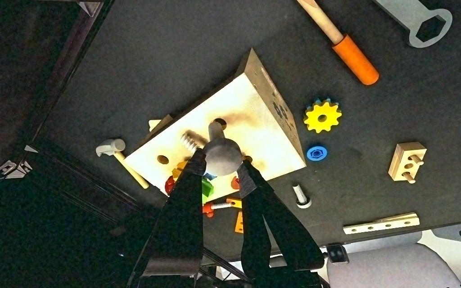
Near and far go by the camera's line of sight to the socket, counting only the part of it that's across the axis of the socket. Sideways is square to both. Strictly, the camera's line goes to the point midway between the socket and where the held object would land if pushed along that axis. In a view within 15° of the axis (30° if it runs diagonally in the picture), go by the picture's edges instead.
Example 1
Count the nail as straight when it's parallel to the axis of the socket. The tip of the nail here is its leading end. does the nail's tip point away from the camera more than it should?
yes
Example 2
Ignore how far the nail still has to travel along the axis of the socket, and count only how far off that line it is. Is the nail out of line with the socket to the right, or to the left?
left
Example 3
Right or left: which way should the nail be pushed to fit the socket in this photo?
It should be pushed to the right.
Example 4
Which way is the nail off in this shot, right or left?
It's off to the left.
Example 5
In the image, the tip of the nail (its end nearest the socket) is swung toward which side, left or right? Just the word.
left
